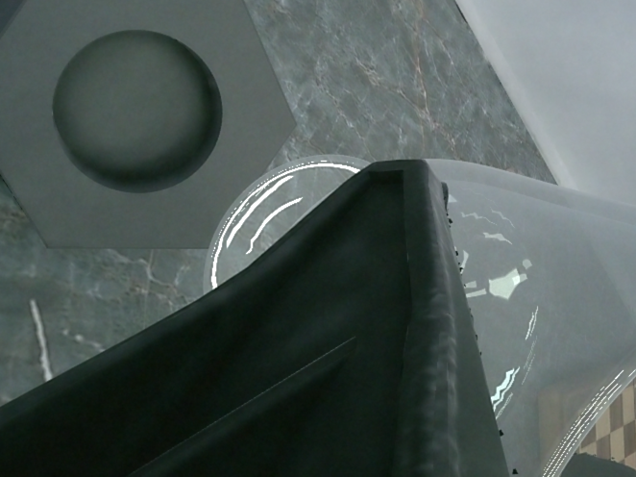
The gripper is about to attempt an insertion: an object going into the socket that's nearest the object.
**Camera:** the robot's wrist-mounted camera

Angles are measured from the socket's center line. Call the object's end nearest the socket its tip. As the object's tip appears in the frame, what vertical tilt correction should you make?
Tip tilted up

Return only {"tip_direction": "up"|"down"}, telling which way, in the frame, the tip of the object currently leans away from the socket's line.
{"tip_direction": "down"}

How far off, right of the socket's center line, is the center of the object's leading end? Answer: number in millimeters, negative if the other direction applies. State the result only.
26

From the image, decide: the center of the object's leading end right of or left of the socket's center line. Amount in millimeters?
right, 26 mm

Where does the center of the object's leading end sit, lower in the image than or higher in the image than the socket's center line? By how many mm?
lower, 20 mm

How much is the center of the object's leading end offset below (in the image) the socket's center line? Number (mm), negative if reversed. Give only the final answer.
20

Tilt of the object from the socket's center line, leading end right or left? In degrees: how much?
left, 3°

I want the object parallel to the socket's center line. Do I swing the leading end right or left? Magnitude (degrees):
right, 3°

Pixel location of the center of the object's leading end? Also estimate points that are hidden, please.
(319, 272)

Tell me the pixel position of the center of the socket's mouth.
(140, 113)

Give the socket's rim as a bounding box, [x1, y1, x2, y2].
[52, 30, 222, 193]

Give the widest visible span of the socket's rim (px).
171 px

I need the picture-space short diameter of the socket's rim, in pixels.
162 px

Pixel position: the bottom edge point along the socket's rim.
(147, 192)

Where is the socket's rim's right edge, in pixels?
(222, 108)

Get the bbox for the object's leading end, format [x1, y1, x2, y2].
[202, 154, 422, 384]

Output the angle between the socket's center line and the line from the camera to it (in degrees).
11°

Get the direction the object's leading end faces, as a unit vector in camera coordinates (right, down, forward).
[-0.43, -0.19, 0.88]

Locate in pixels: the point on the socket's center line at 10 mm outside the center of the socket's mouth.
(144, 118)

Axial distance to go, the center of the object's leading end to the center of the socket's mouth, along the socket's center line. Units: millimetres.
Hard to tell when looking along the axis: roughly 101 to 130 mm. A side view would settle it.

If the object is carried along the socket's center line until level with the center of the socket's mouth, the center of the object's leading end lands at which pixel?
(215, 159)

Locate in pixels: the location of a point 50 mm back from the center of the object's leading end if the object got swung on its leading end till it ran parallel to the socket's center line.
(412, 371)

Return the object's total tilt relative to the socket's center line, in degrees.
5°
